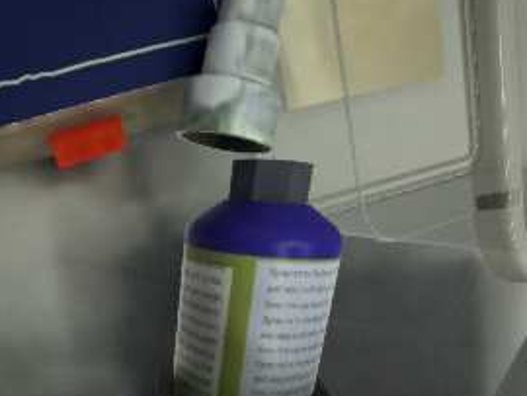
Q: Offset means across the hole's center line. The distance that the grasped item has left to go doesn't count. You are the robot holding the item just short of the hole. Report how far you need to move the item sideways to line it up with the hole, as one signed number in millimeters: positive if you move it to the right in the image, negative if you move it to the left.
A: -16.6 mm
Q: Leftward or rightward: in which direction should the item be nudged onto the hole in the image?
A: Leftward
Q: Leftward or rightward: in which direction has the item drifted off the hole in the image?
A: Rightward
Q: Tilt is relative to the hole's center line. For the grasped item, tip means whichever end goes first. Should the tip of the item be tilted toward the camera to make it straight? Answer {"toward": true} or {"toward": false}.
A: {"toward": false}
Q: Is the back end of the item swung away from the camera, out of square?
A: Yes
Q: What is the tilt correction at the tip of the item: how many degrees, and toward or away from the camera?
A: 2.8° away from the camera
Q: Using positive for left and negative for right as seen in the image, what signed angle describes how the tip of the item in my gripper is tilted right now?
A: 6.4°
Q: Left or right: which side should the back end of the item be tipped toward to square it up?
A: Left
